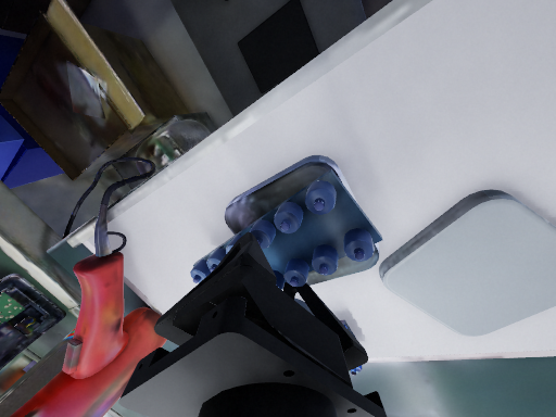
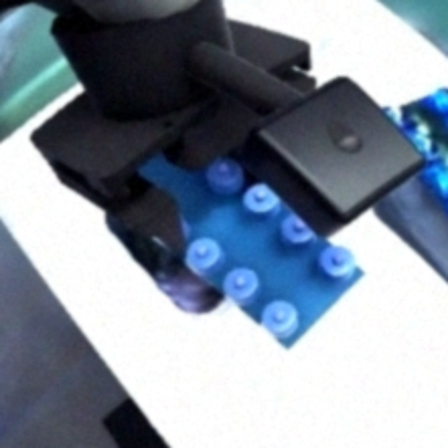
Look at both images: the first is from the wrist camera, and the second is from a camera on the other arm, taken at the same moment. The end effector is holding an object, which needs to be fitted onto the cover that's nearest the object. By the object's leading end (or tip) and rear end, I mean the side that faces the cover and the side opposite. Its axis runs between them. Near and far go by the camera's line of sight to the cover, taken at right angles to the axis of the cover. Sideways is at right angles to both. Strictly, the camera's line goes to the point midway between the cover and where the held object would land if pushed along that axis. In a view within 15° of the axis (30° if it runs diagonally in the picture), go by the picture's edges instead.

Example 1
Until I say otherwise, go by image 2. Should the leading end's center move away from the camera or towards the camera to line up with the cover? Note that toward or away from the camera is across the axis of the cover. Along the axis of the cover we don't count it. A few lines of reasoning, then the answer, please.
Image 2: leading end at (219, 222), cover at (213, 206)
Image 1: leading end at (271, 250), cover at (297, 238)
Let g be the gap along the axis, d the offset away from image 2's camera, and s the offset to the right in image 2
s ≈ -1.0 mm
In image 2 it looks -11.1 mm out along the axis: 0.47 g + 0.88 d = -11.1
In image 1 it looks 16.7 mm out along the axis: 0.59 g - 0.36 d + 0.72 s = 16.7
Solving: g = 16.5 mm, d = -21.4 mm
Answer: Away
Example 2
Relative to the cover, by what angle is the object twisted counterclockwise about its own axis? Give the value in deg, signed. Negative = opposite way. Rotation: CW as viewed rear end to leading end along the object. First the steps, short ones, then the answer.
Across its leading end, its midline runs from (181, 260) to (257, 187)
Matched to the cover, that would run from (176, 256) to (262, 192)
So it's rolled about 8° counterclockwise
Answer: 8
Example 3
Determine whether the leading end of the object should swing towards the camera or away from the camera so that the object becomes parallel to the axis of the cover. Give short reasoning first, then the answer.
Leading end at (219, 222)
20 mm back along its center line: (213, 210)
If it were straight, that would be at (212, 209)
The difference has a component of 1.1 px towards the camera
At about 1.51 px/mm, that's 1.1 / 1.51 = 0.7 mm
Its rear end leans asin(0.7 / 20) = 2° that way, so its leading end points away from the camera
Answer: Towards
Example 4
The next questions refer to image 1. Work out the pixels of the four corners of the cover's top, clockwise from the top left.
(215, 212), (326, 151), (386, 265), (279, 294)
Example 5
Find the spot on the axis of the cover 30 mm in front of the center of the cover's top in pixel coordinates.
(292, 259)
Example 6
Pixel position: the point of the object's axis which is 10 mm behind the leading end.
(268, 258)
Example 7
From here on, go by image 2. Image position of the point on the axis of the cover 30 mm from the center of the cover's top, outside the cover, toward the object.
(203, 185)
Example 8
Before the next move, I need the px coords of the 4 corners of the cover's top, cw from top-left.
(93, 211), (234, 108), (346, 216), (193, 327)
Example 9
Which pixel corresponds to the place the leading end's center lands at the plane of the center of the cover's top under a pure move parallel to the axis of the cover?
(223, 232)
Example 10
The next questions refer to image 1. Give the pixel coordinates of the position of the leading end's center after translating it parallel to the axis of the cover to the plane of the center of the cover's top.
(276, 240)
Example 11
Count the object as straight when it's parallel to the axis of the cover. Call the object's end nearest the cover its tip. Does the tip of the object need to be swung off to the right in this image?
No.
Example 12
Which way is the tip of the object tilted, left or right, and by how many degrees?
Right, 2 degrees
